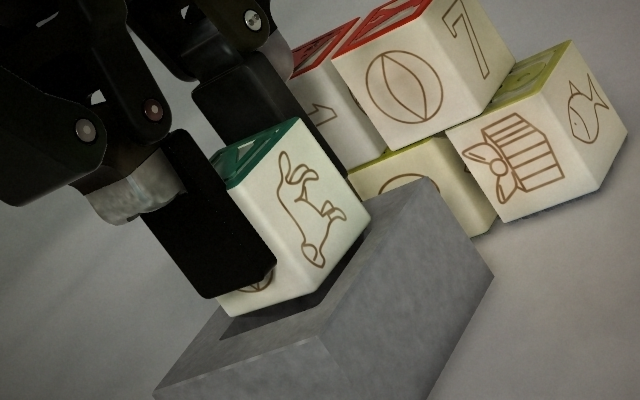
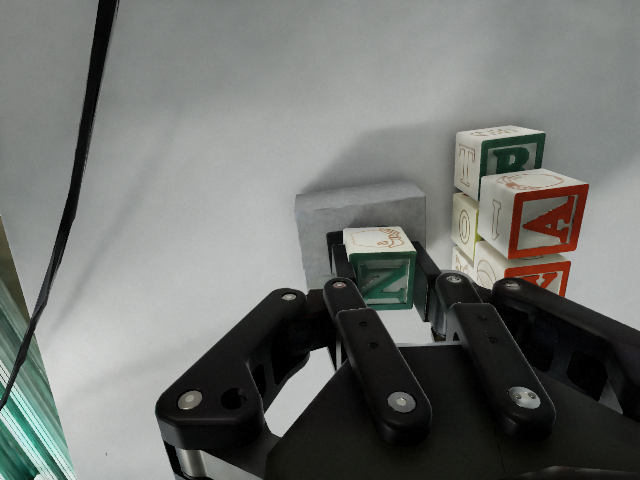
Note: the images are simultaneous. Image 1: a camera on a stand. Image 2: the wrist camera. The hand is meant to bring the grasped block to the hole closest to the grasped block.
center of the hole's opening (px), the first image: [295, 284]
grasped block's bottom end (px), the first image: [302, 269]
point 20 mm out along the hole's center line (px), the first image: [247, 215]
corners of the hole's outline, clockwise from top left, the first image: [275, 265], [373, 226], [319, 305], [217, 342]
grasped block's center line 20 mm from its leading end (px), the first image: [254, 202]
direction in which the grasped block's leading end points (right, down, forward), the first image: [0.55, 0.79, 0.27]
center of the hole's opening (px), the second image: [359, 256]
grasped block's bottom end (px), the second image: [371, 253]
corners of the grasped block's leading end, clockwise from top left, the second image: [342, 227], [401, 225], [397, 277], [343, 279]
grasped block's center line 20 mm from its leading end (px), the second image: [378, 272]
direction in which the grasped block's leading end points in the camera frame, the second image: [-0.03, -0.40, 0.92]
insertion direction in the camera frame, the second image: [-0.03, -0.40, 0.91]
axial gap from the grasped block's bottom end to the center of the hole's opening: 0.3 mm
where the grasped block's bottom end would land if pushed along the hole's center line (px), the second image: [371, 253]
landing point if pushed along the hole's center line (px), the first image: [302, 270]

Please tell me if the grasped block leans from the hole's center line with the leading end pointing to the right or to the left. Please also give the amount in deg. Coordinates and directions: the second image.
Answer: 0°

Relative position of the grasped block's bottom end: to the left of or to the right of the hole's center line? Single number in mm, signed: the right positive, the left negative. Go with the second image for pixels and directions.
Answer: 6.5

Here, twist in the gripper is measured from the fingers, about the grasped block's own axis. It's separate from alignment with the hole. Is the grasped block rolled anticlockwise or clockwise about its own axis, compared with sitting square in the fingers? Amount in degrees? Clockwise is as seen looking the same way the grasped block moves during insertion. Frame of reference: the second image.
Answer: 0°

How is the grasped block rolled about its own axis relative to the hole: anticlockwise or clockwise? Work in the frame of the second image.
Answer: clockwise

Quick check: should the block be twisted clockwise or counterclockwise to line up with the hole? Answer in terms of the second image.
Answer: counterclockwise
